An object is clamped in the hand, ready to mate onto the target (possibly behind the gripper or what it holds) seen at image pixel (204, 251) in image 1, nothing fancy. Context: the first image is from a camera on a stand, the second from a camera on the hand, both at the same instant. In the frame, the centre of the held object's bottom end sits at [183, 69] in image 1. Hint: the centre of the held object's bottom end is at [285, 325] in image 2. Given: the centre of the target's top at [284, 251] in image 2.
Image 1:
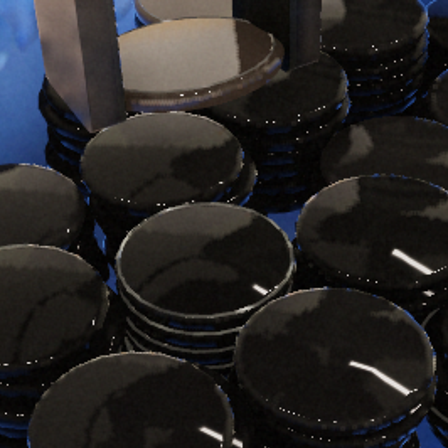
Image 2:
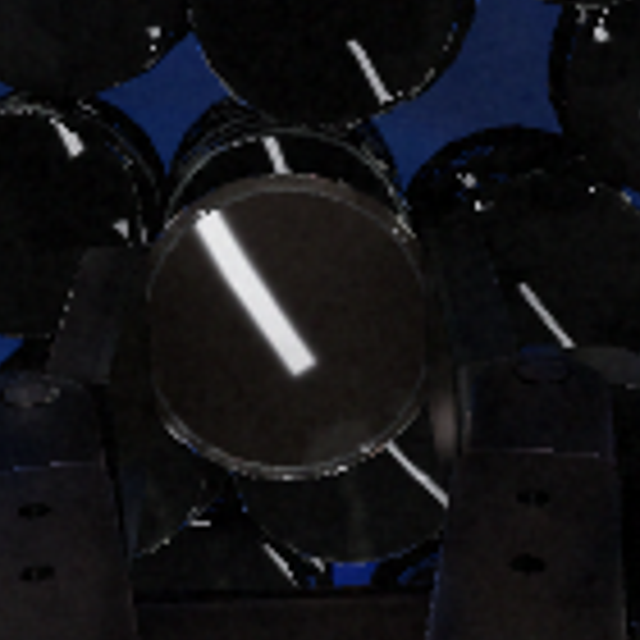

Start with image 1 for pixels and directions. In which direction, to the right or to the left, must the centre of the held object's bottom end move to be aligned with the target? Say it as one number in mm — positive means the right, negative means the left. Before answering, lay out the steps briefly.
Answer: Leading end at [183, 69], target at [204, 251]
Gap along the axis ≈ 39.4 mm
Pushed straight on, it lands at [191, 236]
Its miss has a component of 12.1 px to the left
Scale that way ≈ 4.93 px/mm
Offset = 12.1 / 4.93 = 2.5 mm
Answer: 2.5
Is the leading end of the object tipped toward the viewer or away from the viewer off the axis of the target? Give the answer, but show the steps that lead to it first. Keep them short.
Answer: Leading end at [183, 69]
10 mm back along its center line: [176, 17]
If it were straight, that would be at [180, 20]
The difference has a component of 4.5 px away from the viewer
At about 2.86 px/mm, that's 4.5 / 2.86 = 1.6 mm
Its rear end leans asin(1.6 / 10) = 9° that way, so its leading end points toward the viewer
Answer: toward
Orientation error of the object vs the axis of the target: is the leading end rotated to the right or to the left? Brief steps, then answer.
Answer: Leading end at [183, 69]
10 mm back along its center line: [176, 17]
If it were straight, that would be at [180, 20]
The difference has a component of 4.0 px to the left
At about 5.64 px/mm, that's 4.0 / 5.64 = 0.7 mm
Its rear end leans asin(0.7 / 10) = 4° that way, so its leading end points to the right
Answer: right
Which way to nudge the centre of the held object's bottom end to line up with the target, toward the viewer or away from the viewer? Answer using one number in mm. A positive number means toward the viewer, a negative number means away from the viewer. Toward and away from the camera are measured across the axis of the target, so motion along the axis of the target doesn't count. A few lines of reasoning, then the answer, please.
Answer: Image 1: leading end at [183, 69], target at [204, 251]
Image 2: leading end at [285, 325], target at [284, 251]
Let g be the gap along the axis, d the offset away from image 1's camera, and s the offset to the right in image 1
s ≈ -2.4 mm
In image 1 it looks 33.4 mm out along the axis: 0.76 g + 0.64 d = 33.4
In image 2 it looks 8.8 mm out along the axis: 0.36 g - 0.85 d + 0.38 s = 8.8
Solving: g = 39.5 mm, d = 5.3 mm
Answer: 5.3
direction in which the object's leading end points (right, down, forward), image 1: [0.14, 0.82, 0.56]
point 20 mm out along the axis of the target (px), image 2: [286, 305]
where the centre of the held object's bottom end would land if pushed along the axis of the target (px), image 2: [281, 214]
